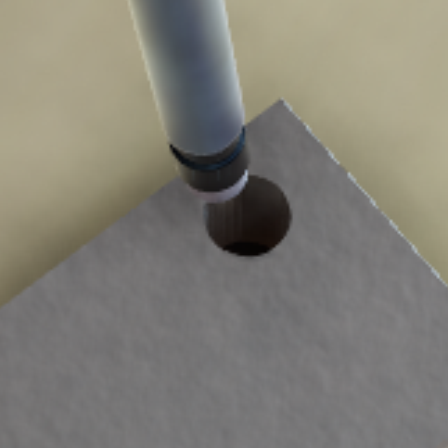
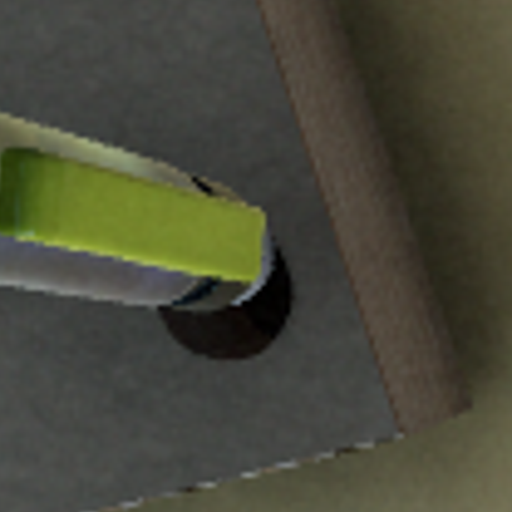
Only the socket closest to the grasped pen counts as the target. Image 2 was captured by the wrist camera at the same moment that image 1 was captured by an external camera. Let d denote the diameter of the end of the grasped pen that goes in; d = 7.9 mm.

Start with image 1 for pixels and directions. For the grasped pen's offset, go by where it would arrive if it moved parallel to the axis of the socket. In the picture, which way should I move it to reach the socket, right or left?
right
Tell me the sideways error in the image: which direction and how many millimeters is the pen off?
Left, 3.2 mm
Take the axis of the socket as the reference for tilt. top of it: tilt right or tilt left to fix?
right
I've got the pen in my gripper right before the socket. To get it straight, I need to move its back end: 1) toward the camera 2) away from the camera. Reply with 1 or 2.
2
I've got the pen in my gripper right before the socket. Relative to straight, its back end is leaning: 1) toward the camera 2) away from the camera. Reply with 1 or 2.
1
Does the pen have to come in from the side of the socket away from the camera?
Yes
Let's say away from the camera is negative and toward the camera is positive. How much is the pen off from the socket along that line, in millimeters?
-1.3 mm
